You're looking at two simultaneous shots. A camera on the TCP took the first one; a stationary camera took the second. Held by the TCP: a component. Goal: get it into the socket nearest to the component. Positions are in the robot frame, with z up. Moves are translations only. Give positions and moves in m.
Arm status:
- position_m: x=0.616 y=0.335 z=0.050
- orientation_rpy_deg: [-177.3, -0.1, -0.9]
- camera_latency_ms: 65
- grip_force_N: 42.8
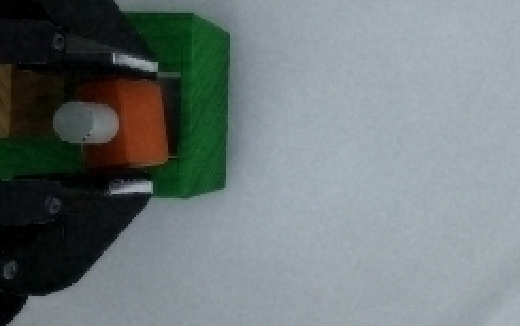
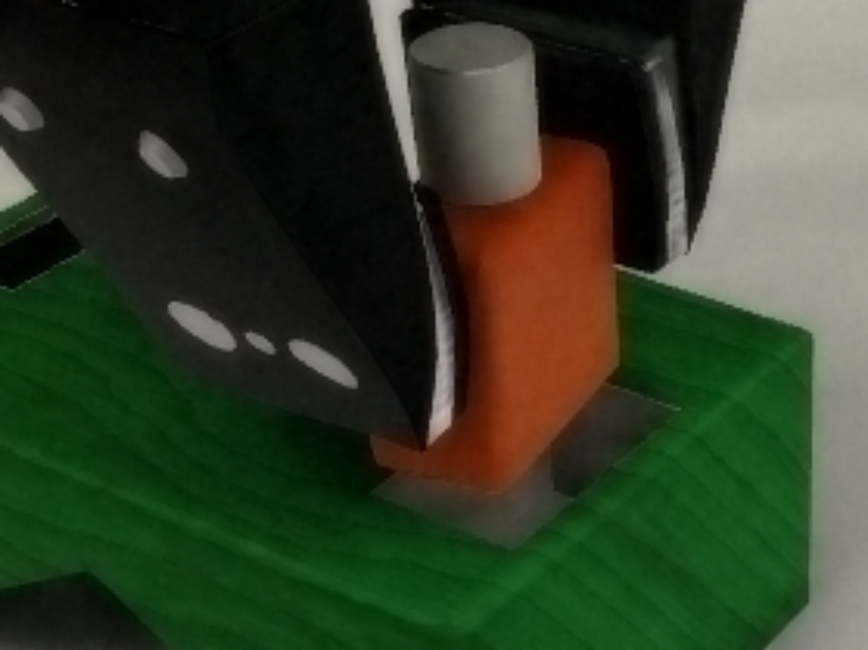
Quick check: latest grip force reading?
42.8 N
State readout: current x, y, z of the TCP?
x=0.616 y=0.335 z=0.050
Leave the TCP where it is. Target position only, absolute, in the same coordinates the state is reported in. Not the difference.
x=0.616 y=0.335 z=0.050
